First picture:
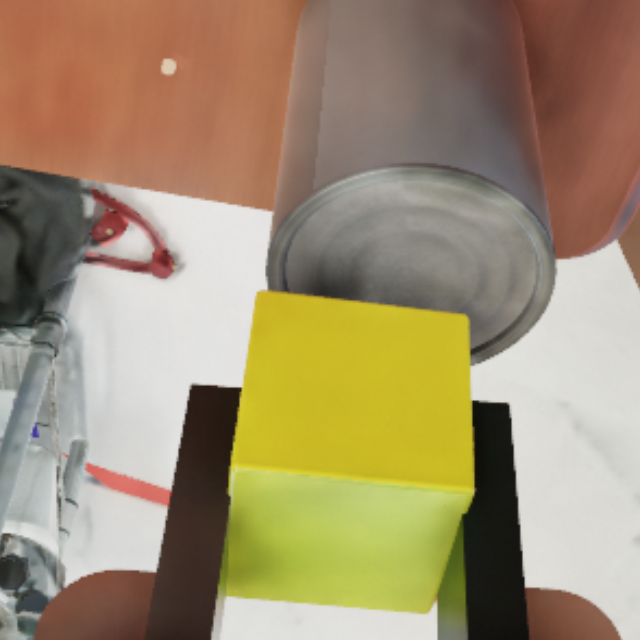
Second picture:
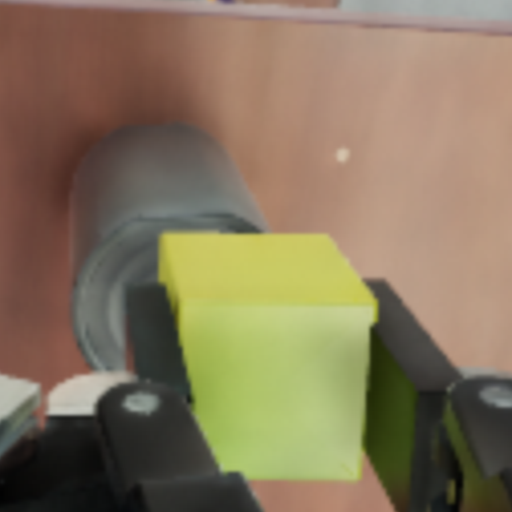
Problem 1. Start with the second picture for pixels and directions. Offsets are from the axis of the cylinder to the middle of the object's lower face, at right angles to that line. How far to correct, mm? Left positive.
9 mm
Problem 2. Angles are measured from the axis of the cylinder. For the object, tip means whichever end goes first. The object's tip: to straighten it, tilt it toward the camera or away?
Toward, by 2°.
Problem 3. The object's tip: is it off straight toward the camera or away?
Away, by 2°.
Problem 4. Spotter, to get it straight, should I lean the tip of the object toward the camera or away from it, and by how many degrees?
Toward the camera, 2°
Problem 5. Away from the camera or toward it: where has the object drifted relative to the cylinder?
Toward it
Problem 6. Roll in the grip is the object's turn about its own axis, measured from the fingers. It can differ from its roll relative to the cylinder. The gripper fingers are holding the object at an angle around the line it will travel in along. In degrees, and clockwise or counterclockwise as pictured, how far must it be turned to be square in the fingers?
2 degrees, counterclockwise
